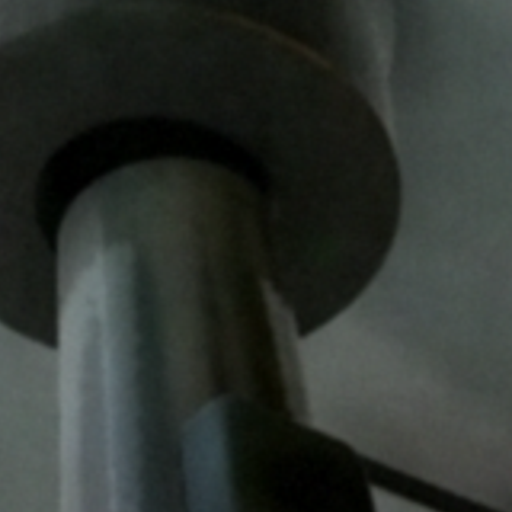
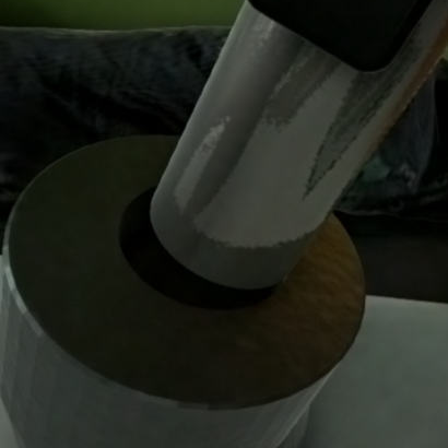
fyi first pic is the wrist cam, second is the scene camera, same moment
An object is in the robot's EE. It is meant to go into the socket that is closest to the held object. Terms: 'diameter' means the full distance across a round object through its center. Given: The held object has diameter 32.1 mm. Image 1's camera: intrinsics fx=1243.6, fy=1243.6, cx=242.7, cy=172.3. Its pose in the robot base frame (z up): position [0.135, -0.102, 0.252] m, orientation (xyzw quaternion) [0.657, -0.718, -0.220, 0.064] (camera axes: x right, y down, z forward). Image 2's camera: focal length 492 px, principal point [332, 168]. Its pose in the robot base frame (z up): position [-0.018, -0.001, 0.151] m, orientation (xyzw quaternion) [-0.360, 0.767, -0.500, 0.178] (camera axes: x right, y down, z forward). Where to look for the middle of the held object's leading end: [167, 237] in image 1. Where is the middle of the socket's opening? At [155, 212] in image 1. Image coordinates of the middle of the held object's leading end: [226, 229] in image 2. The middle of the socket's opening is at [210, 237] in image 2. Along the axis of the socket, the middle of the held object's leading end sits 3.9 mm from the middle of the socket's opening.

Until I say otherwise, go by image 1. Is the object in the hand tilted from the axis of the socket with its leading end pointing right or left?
Left
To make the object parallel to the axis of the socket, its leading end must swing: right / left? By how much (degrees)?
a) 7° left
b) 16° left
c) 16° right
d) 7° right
d
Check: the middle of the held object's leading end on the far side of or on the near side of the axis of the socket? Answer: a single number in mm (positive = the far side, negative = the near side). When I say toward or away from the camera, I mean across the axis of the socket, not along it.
1.3
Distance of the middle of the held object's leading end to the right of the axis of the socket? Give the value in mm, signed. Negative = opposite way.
2.0
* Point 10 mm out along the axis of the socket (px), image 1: [151, 259]
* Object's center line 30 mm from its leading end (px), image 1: [185, 397]
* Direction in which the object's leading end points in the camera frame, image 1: [-0.12, -0.66, 0.74]
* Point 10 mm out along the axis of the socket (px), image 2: [224, 203]
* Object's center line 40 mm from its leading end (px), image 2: [319, 69]
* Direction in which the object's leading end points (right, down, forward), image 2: [-0.50, 0.75, 0.44]
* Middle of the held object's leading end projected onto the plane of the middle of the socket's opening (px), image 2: [221, 242]
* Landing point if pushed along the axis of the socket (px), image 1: [168, 219]
